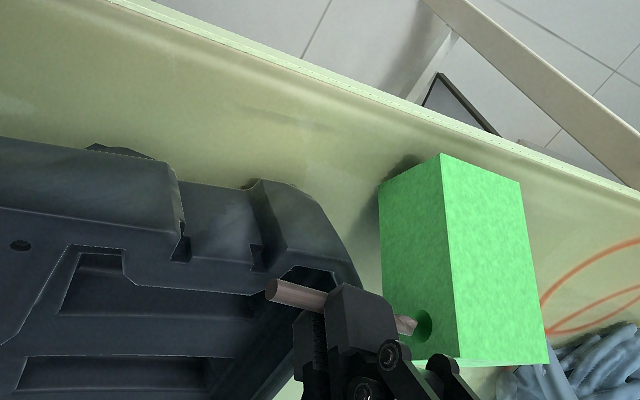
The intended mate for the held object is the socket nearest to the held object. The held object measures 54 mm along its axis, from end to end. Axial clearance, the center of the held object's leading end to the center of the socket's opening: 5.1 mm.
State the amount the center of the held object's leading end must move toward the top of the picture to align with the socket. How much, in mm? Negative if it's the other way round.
+0.5
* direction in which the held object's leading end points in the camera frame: [0.77, 0.33, 0.55]
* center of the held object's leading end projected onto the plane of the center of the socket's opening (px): (426, 328)
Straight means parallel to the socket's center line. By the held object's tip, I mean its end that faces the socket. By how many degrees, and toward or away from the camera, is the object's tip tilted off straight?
4 degrees, away from the camera.
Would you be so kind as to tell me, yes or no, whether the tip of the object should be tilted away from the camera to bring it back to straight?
No
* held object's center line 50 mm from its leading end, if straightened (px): (272, 312)
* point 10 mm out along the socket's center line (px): (396, 323)
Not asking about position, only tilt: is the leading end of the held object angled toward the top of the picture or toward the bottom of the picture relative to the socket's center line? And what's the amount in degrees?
down, 6 deg
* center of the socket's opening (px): (420, 326)
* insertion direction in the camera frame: [0.83, 0.22, 0.51]
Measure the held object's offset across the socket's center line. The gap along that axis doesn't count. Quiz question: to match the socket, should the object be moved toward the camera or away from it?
Away from it
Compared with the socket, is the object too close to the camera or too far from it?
Too close
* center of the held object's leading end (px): (414, 327)
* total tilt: 7 deg
